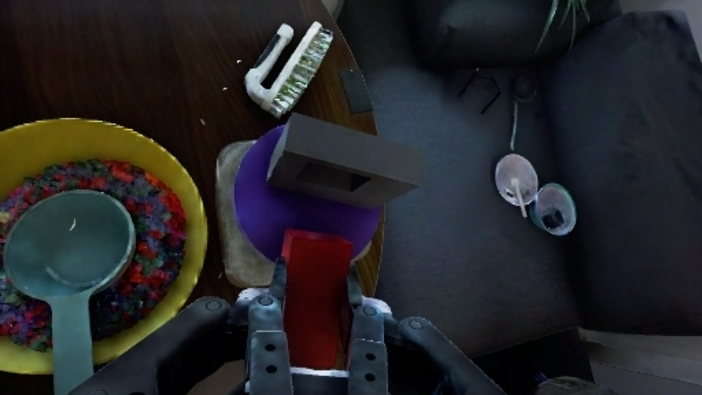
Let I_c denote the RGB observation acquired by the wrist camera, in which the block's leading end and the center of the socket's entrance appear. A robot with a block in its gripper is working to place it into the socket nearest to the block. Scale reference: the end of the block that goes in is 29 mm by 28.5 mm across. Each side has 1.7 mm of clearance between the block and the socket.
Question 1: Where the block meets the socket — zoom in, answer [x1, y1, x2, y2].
[250, 65, 580, 395]
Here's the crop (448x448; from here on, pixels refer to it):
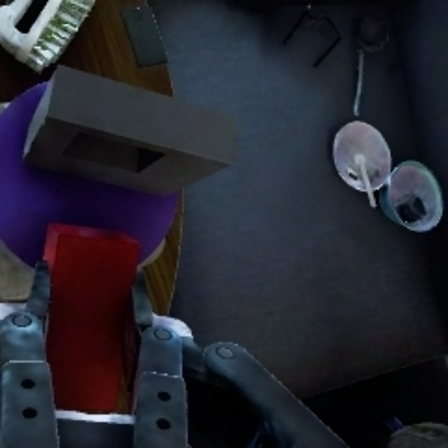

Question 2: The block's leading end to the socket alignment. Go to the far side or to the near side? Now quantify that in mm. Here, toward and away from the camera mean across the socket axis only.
Can't tell exactly from this view: somewhere between 4 mm to the near side and 6 mm to the far side. A closer look or another angle would help.

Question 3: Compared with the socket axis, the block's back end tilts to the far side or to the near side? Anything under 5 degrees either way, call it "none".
far side

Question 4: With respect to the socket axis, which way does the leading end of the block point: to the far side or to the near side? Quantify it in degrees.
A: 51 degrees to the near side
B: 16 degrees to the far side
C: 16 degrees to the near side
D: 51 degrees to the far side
C

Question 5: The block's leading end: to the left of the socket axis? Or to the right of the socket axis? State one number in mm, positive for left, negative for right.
2

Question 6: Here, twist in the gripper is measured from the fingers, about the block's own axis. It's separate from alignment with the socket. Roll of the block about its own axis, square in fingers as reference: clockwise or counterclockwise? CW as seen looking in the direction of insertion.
clockwise

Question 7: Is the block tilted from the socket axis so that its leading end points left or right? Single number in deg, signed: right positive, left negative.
-1

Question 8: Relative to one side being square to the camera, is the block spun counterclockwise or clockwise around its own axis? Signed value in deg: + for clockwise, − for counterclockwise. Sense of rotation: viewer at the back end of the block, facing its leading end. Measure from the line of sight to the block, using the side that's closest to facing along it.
13
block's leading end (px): (92, 232)
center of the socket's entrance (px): (111, 154)
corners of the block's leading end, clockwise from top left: (48, 222), (121, 231), (141, 243), (58, 233)
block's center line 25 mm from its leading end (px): (82, 300)
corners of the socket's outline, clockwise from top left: (79, 131), (166, 154), (137, 173), (61, 154)
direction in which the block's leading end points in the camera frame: [0.15, -0.99, -0.02]
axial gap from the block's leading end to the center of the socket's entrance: 30 mm
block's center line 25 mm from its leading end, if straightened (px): (80, 302)
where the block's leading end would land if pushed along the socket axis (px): (106, 153)
